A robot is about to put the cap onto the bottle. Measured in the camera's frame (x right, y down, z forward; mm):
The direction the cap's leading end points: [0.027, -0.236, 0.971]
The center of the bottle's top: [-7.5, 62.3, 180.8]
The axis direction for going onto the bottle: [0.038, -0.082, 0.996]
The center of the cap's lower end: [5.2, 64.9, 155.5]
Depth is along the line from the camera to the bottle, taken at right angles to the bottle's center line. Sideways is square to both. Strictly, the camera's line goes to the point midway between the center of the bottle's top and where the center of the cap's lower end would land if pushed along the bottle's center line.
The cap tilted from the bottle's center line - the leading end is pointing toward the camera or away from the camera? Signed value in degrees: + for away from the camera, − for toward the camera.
-9
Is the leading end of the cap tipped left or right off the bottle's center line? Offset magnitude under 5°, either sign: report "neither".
neither
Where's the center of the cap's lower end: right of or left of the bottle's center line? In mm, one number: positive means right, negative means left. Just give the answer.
14
